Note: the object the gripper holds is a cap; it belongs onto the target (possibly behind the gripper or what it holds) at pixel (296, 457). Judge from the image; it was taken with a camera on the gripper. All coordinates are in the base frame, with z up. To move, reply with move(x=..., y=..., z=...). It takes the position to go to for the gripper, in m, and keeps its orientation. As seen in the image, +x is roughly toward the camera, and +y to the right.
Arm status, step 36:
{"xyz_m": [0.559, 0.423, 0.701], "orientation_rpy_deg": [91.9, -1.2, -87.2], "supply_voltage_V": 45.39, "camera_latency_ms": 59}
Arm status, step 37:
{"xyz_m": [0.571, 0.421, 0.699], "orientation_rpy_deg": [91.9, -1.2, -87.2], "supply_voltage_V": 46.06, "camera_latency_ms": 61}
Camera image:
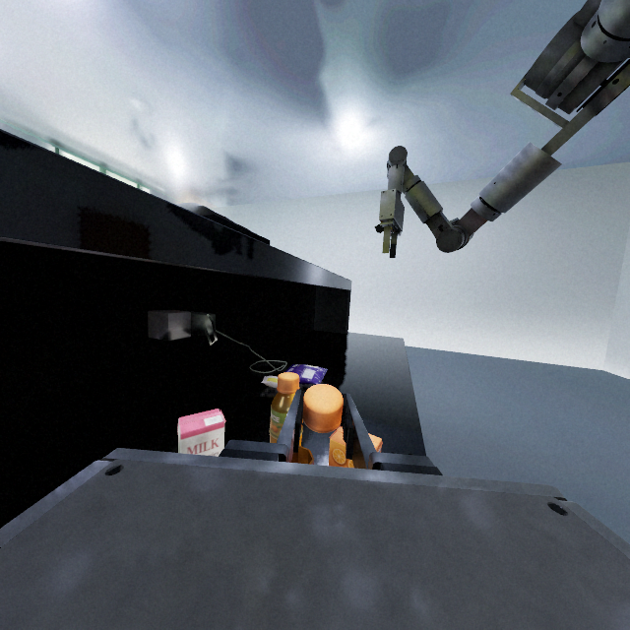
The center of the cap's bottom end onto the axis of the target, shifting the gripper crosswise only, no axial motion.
move(x=0.589, y=0.404, z=0.699)
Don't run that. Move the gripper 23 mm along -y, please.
move(x=0.571, y=0.398, z=0.699)
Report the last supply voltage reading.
46.06 V
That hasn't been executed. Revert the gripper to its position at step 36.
move(x=0.559, y=0.423, z=0.701)
